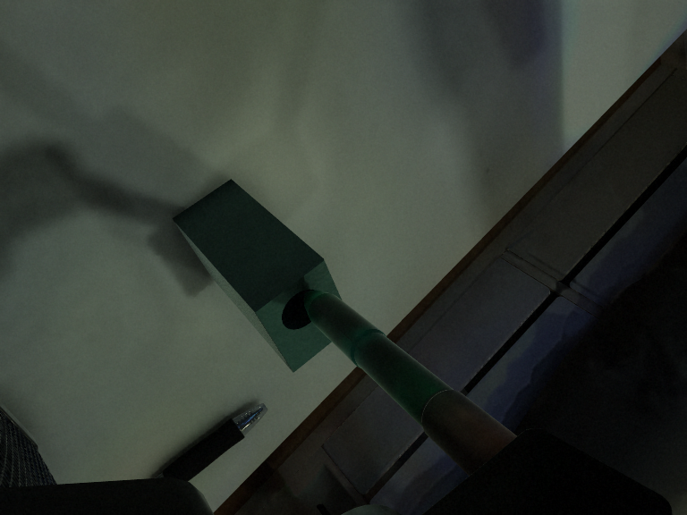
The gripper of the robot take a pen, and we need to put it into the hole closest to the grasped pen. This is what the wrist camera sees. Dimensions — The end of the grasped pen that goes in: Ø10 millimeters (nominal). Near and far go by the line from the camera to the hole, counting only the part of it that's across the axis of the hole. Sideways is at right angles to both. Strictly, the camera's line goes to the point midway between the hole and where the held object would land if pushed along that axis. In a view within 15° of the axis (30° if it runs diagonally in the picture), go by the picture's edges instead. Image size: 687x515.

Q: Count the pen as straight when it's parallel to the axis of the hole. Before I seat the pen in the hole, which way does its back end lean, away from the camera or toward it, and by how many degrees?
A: Toward the camera, by 22 degrees.
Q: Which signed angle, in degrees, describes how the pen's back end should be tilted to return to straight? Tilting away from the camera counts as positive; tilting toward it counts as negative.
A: +22°
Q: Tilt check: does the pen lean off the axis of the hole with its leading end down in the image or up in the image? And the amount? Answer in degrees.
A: Down, 1°
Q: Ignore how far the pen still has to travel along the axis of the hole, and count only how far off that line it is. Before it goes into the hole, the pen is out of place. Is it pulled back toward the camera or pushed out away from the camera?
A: Pulled back
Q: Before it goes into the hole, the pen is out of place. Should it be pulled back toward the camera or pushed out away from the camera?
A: Pushed out
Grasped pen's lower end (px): (308, 295)
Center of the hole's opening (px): (302, 309)
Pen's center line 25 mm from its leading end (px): (341, 324)
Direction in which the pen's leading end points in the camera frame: [-0.40, -0.24, 0.89]
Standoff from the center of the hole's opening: 0.0015 m
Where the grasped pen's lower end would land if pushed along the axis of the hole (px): (305, 293)
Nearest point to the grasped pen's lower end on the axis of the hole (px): (304, 312)
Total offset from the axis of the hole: 0.0060 m
